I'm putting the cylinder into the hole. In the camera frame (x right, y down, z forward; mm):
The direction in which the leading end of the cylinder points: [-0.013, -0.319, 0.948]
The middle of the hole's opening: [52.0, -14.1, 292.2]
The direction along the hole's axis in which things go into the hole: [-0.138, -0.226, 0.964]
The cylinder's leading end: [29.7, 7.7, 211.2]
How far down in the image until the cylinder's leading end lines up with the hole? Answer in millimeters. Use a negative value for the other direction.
-2.8
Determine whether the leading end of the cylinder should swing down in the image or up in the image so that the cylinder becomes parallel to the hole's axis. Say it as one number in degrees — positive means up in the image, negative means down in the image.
-5
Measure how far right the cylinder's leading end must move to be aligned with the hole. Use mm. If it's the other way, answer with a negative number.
+33.6
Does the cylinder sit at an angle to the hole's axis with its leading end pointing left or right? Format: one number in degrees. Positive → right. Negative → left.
+7
